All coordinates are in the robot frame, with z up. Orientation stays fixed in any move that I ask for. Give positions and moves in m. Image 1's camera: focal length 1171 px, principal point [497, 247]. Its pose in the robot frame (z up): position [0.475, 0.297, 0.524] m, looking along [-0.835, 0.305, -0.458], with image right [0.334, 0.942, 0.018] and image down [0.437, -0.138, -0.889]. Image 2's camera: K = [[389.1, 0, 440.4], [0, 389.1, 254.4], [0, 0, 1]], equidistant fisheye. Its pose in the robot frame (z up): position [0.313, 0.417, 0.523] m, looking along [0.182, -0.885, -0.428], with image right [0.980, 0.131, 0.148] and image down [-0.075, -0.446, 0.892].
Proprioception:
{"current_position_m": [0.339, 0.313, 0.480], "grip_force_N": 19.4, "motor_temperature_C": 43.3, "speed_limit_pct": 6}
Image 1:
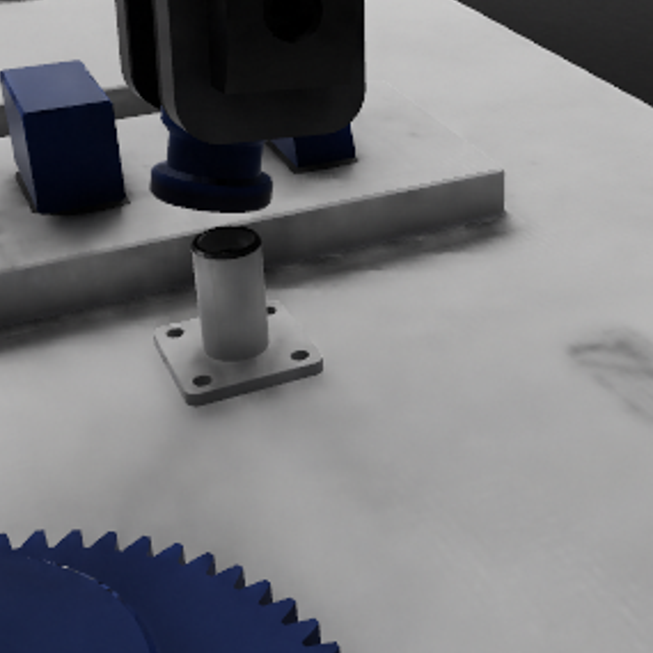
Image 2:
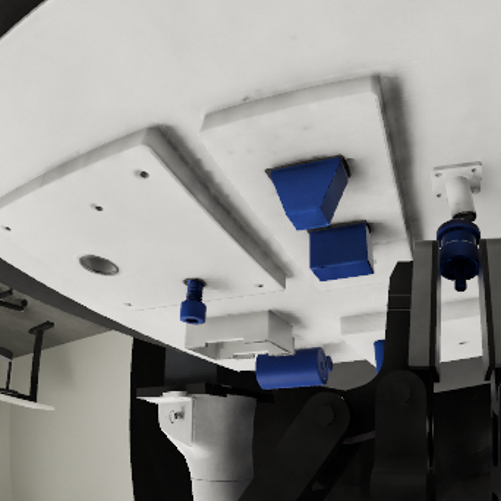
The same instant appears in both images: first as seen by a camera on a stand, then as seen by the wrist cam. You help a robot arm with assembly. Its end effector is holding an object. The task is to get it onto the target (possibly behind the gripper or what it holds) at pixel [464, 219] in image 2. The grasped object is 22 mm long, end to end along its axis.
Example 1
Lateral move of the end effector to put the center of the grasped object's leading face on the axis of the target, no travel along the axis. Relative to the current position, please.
[0.003, 0.001, 0.000]
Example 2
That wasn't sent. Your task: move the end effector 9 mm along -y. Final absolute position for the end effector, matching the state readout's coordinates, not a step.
[0.339, 0.304, 0.480]
